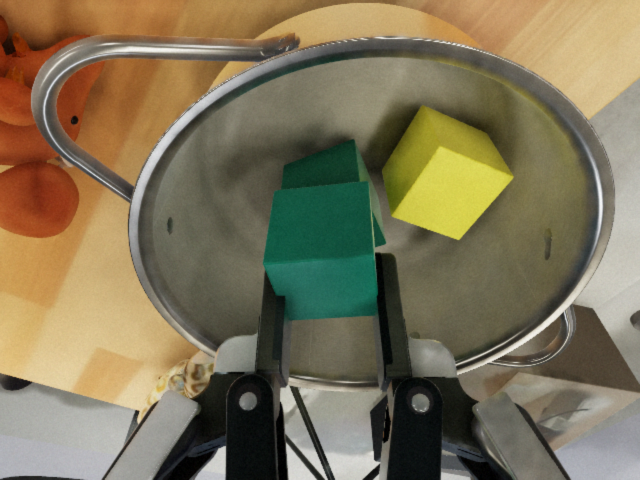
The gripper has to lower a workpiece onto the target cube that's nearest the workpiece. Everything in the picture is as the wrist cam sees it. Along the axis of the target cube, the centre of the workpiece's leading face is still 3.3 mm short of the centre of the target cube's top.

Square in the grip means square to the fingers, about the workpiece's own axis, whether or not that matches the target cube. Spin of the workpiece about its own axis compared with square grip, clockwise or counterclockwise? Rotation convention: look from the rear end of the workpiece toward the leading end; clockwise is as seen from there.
Counterclockwise
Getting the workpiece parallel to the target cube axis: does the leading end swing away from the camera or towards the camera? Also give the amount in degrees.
Away, 6°
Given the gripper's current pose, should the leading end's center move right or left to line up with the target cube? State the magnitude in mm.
Right, 2.2 mm
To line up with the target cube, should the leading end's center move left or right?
Right
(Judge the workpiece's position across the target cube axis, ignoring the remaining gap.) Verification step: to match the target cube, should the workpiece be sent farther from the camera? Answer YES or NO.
YES
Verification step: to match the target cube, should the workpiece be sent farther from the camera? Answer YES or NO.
YES
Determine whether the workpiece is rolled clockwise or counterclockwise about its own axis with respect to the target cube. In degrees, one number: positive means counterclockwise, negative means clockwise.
-14
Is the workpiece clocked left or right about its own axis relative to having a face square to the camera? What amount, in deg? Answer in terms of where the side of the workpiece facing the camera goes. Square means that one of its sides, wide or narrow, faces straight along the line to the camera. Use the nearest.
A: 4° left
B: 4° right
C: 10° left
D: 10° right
C
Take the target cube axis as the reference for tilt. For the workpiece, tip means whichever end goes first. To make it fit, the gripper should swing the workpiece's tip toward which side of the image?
Left
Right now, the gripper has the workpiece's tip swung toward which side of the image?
Right
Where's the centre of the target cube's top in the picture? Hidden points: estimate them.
(334, 228)
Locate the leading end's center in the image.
(327, 218)
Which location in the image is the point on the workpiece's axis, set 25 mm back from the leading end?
(325, 279)
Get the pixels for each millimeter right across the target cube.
2.9
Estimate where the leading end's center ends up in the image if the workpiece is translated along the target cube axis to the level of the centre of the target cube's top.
(327, 212)
